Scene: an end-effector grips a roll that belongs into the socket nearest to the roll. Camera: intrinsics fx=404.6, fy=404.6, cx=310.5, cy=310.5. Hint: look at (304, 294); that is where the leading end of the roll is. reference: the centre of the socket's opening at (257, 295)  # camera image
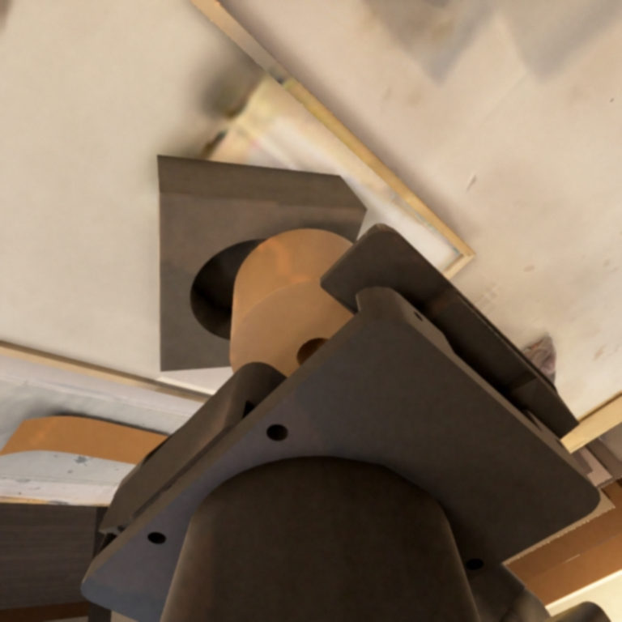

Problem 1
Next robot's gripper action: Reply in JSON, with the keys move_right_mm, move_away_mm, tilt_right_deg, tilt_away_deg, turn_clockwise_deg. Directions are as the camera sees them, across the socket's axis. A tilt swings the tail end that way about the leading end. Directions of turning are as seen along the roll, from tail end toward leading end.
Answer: {"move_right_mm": -22.5, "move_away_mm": 5.8, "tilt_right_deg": 7, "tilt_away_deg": 12, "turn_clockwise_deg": 0}
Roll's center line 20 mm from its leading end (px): (309, 316)
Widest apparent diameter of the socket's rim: 133 px
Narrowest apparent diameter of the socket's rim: 100 px
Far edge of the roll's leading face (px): (320, 346)
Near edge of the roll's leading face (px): (285, 231)
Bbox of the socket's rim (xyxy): [190, 239, 320, 341]
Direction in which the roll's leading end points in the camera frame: [-0.13, -0.54, 0.83]
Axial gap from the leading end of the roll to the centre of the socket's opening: 18 mm
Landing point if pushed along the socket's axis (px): (295, 272)
